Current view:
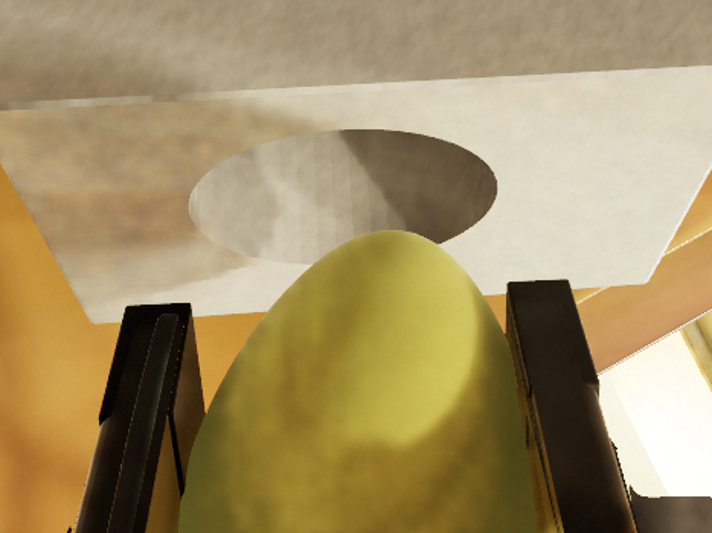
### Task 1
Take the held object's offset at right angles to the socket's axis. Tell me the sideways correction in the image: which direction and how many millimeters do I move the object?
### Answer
Left, 6.2 mm

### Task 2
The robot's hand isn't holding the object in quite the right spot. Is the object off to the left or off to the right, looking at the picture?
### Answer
It's off to the right.

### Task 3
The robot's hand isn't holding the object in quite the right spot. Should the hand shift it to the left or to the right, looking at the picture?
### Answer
It should shift it to the left.

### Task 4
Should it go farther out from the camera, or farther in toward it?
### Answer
Farther out from the camera, 8.2 mm.

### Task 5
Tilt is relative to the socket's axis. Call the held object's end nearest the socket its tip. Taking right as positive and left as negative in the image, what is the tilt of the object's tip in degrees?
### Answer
11°

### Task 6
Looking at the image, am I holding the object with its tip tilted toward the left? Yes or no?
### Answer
No

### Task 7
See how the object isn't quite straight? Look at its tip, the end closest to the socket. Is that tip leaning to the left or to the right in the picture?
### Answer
Right

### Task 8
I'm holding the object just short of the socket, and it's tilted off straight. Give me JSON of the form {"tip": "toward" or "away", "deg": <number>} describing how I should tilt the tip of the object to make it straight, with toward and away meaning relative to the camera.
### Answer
{"tip": "toward", "deg": 3}

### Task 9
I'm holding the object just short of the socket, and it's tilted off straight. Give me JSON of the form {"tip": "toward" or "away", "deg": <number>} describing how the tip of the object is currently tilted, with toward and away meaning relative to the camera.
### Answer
{"tip": "away", "deg": 3}
